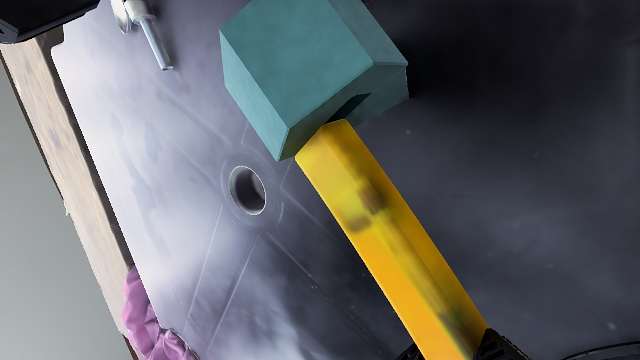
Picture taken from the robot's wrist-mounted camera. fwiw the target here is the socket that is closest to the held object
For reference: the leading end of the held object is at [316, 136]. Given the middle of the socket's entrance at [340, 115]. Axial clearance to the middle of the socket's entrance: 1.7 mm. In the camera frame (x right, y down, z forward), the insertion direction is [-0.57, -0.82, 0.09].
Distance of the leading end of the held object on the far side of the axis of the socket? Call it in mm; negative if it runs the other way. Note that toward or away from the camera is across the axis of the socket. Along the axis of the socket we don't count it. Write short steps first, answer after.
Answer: Leading end at [316, 136], socket at [340, 115]
Gap along the axis ≈ 1.7 mm
Pushed straight in, it lands at [314, 132]
Its miss has a component of 2.0 px toward the camera
Scale that way ≈ 0.65 px/mm
Offset = 2.0 / 0.65 = 3.1 mm
So: -3.1

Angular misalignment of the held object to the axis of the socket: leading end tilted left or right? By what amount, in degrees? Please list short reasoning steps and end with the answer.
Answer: Leading end at [316, 136]
50 mm back along its center line: [395, 258]
If it were straight, that would be at [400, 255]
The difference has a component of 5.4 px left
At about 2.95 px/mm, that's 5.4 / 2.95 = 1.8 mm
Its back end leans asin(1.8 / 50) = 2° that way, so its leading end points right
So: Right, 2 degrees
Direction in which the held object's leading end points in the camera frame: [-0.54, -0.84, 0.09]
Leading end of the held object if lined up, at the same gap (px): [343, 119]
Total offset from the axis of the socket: 11.5 mm
